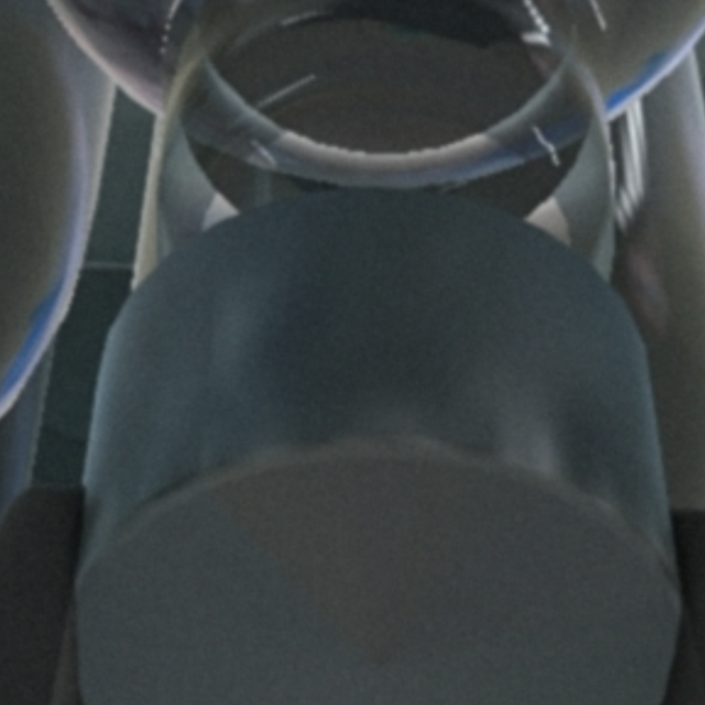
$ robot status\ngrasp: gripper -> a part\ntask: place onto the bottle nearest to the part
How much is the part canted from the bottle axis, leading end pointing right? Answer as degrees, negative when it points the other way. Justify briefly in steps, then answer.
Leading end at [375, 408]
10 mm back along its center line: [375, 553]
If it were straight, that would be at [373, 555]
The difference has a component of 1.3 px right
At about 21.12 px/mm, that's 1.3 / 21.12 = 0.1 mm
Its rear end leans asin(0.1 / 10) = 1° that way, so its leading end points left
So: -1
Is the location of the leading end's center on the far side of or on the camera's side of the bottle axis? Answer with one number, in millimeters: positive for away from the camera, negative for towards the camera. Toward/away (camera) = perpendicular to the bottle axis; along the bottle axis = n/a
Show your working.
Leading end at [375, 408], bottle at [384, 267]
Gap along the axis ≈ 9.1 mm
Pushed straight on, it lands at [376, 291]
Its miss has a component of 24.9 px away from the camera
Scale that way ≈ 14.24 px/mm
Offset = 24.9 / 14.24 = 1.7 mm
So: 1.7
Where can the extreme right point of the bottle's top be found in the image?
[614, 268]
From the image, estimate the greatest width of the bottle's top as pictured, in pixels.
456 px
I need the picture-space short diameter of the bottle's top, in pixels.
353 px
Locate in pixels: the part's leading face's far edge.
[374, 590]
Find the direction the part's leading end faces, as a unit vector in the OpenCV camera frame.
[-0.01, -0.71, 0.70]
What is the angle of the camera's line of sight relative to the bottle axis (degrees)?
40°
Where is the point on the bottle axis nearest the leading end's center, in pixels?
[383, 383]
